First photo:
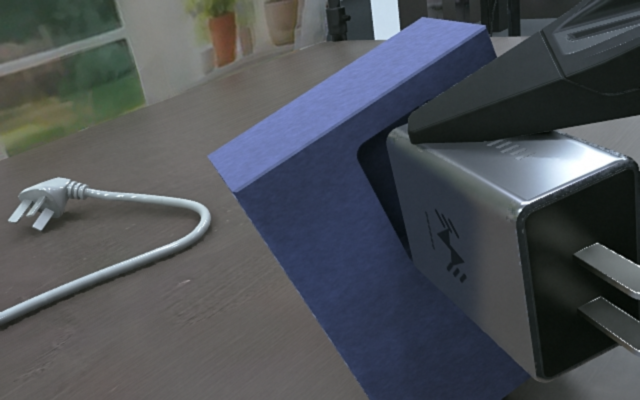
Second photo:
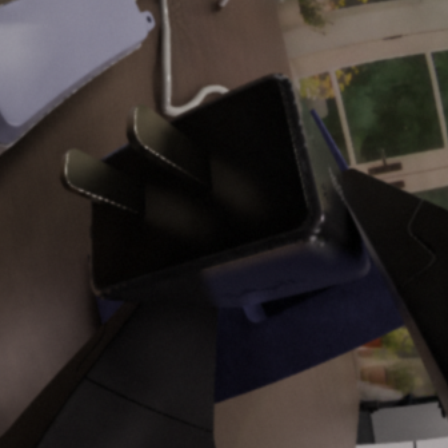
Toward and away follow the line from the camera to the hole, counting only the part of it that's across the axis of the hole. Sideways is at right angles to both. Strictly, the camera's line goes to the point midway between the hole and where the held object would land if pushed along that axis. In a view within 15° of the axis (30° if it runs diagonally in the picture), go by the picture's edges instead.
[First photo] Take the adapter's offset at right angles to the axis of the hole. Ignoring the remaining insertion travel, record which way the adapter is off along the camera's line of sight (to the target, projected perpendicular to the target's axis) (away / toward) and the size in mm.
Toward, 3.4 mm
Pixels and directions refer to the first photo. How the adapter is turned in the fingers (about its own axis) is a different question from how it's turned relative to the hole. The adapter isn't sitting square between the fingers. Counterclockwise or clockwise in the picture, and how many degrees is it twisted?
Clockwise, 5°
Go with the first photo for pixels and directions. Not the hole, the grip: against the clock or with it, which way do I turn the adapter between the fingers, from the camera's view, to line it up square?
against
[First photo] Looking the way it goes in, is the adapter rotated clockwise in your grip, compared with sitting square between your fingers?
Yes
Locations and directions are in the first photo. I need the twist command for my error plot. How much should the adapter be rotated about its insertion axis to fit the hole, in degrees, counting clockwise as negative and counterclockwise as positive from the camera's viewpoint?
12°
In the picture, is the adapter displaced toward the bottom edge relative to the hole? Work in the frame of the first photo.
No
